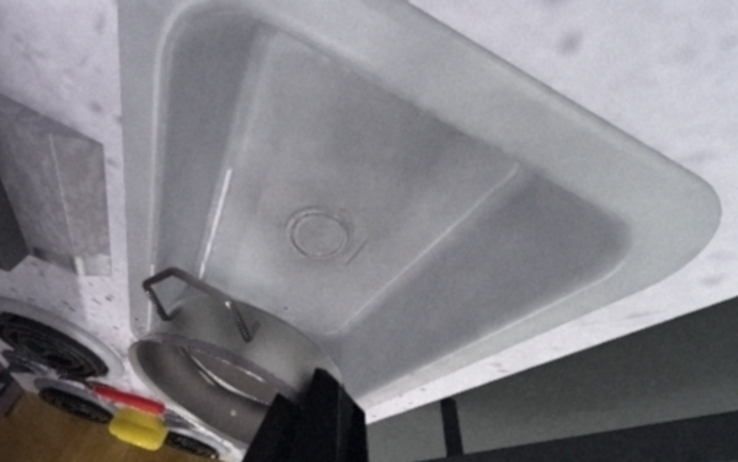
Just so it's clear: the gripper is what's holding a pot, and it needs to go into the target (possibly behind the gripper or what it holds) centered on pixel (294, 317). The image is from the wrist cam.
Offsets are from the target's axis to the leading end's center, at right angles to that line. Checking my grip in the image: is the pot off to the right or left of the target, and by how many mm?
Left, 15 mm
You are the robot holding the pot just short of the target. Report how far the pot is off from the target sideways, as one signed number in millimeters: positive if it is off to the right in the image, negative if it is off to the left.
-15 mm
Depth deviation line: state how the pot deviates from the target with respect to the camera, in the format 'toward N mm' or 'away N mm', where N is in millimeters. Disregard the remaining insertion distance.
away 6 mm
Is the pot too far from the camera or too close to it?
Too far from the camera, by 6 mm.
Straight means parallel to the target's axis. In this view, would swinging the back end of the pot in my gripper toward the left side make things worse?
Yes
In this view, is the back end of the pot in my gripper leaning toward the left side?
Yes
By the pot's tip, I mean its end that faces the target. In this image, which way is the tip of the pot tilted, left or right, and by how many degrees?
Right, 9.4 degrees
